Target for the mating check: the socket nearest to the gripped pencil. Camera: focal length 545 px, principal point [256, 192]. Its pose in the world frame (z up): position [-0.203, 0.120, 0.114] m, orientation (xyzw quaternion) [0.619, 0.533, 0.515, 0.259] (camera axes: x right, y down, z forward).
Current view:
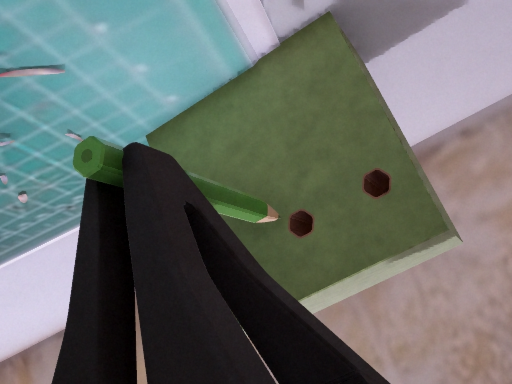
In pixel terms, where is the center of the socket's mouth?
[301, 223]
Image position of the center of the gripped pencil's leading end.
[280, 217]
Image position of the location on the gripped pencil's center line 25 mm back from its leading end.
[249, 207]
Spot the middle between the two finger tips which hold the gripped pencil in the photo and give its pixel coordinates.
[130, 161]
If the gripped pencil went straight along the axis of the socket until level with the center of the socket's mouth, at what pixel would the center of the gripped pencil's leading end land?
[287, 220]
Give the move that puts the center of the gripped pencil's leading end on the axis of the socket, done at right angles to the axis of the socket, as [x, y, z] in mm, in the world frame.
[-2.2, 3.3, 3.2]
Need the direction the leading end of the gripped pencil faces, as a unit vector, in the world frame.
[0.84, 0.54, -0.01]
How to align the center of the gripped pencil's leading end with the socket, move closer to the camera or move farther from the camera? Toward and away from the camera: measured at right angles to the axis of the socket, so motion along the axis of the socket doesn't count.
closer
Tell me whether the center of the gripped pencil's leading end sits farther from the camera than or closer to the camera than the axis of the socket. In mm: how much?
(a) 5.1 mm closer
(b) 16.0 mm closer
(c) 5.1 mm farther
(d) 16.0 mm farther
c
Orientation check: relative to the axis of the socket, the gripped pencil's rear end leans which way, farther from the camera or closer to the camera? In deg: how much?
1° closer
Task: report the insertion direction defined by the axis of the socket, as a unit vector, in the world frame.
[0.84, 0.55, 0.00]
